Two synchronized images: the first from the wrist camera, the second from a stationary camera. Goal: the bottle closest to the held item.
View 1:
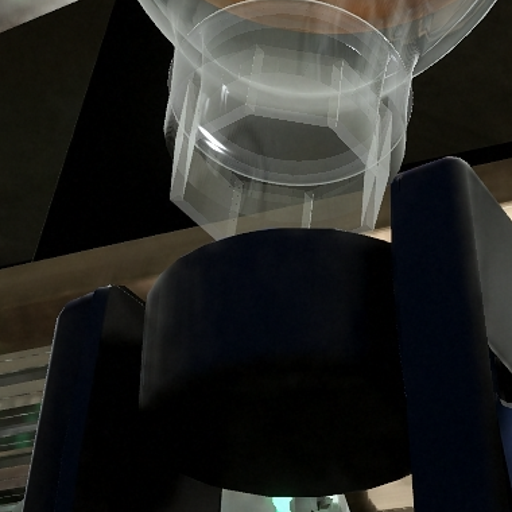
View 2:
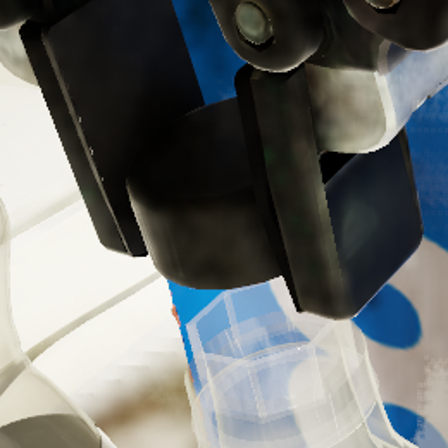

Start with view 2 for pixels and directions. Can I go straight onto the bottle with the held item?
No. Swing the held item's rear end 5° right and 5° away from the camera, pivoting on its leading end. Shift the held item 1.5 mm left and 3.6 mm away from the camera. Then slide it straight on.
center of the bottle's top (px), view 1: [276, 187]
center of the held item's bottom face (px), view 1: [300, 313]
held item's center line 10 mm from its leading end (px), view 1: [300, 406]
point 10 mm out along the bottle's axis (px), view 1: [268, 258]
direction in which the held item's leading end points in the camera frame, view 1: [-0.03, -0.78, 0.62]
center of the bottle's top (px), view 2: [265, 317]
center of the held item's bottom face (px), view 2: [255, 222]
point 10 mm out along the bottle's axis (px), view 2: [252, 258]
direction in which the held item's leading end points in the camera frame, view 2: [0.21, 0.85, 0.48]
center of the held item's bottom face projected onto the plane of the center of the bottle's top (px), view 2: [278, 327]
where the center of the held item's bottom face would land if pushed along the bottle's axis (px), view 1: [312, 185]

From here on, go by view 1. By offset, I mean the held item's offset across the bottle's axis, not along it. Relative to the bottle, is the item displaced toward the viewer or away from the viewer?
Toward the viewer
